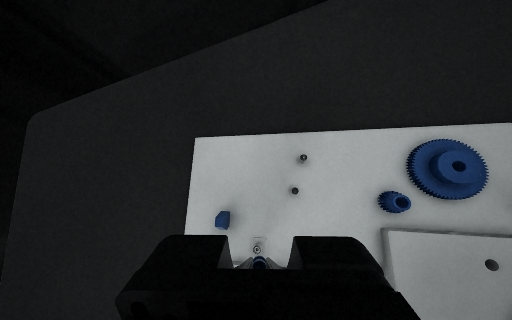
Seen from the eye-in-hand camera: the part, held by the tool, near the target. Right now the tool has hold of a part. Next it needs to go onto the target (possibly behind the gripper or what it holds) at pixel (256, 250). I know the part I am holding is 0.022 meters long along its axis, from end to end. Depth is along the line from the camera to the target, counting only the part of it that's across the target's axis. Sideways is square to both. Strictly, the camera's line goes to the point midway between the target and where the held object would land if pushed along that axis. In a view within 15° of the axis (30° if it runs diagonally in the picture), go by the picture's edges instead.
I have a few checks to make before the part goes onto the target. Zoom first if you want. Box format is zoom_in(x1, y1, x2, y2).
zoom_in(210, 200, 310, 300)
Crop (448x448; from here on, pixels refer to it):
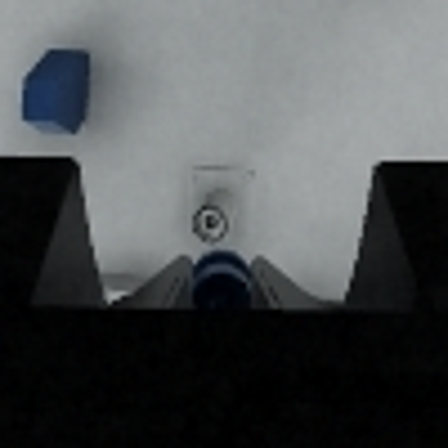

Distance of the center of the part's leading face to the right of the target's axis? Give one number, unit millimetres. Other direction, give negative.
8.4

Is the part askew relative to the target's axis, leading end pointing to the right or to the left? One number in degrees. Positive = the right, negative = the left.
-6

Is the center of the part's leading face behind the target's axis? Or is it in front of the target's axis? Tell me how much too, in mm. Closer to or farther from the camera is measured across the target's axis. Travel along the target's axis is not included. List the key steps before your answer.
Leading end at x=221, y=287, target at x=209, y=225
Gap along the axis ≈ 21.8 mm
Pushed straight on, it lands at x=237, y=250
Its miss has a component of 4.8 px away from the viewer
Scale that way ≈ 4.33 px/mm
Offset = 4.8 / 4.33 = 1.1 mm
=> Behind, 1.1 mm

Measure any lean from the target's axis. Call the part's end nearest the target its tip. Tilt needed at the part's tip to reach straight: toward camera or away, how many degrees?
Toward, 10°

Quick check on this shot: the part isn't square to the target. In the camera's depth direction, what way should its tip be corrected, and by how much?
Toward the camera, 10°
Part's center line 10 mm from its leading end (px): x=221, y=303
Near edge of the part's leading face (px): x=237, y=253
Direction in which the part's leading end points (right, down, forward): [0.03, 0.31, 0.95]
